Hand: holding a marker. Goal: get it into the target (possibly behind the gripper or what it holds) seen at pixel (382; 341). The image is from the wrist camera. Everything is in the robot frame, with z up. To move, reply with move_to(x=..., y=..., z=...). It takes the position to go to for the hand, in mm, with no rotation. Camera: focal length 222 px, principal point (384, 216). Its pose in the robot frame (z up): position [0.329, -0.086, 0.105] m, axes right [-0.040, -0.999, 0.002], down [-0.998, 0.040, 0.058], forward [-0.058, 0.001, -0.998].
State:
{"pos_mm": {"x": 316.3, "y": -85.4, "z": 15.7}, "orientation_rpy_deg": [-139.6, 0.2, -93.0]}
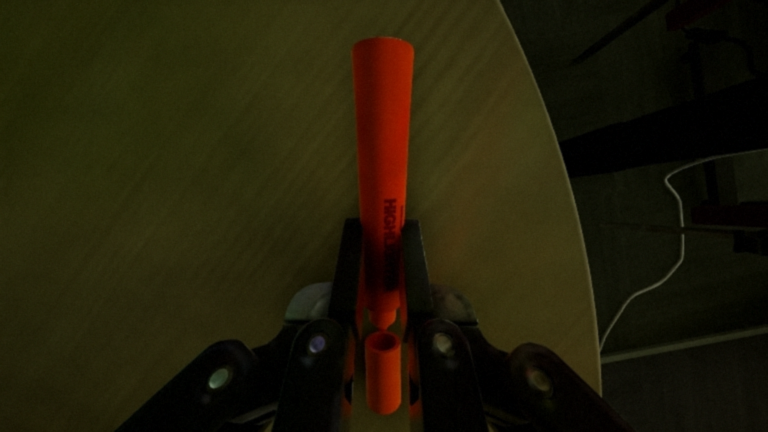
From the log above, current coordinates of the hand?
{"x": 316.3, "y": -85.4, "z": 15.7}
